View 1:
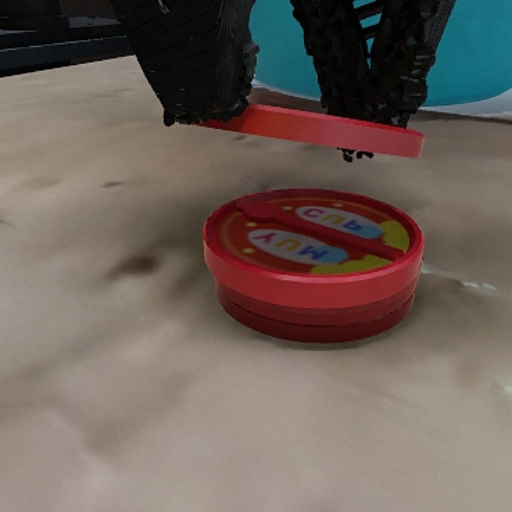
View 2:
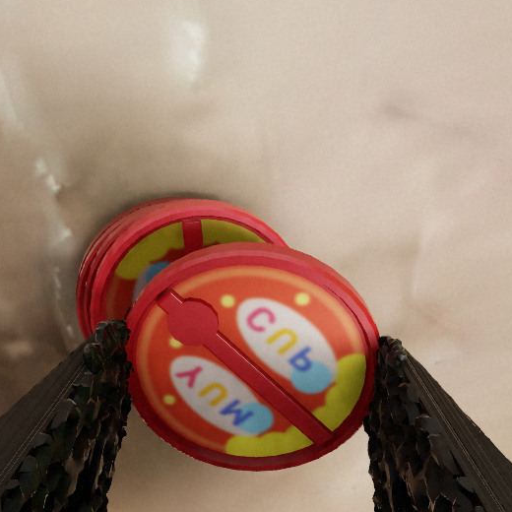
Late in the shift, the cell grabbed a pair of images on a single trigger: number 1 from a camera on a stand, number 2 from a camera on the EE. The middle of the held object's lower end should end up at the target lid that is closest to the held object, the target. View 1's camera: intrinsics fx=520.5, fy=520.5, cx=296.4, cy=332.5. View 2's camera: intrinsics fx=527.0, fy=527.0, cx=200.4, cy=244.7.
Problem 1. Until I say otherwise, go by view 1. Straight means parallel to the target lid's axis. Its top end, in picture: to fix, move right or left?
left
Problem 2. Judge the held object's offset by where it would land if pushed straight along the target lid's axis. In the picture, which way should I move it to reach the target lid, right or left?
right
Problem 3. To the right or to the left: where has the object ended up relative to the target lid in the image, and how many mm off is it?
To the left, 4.9 mm
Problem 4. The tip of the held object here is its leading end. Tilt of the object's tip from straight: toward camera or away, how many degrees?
Toward, 14°
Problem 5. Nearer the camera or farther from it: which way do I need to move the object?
Farther from it.
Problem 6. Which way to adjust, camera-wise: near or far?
Far.
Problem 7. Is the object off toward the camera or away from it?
toward
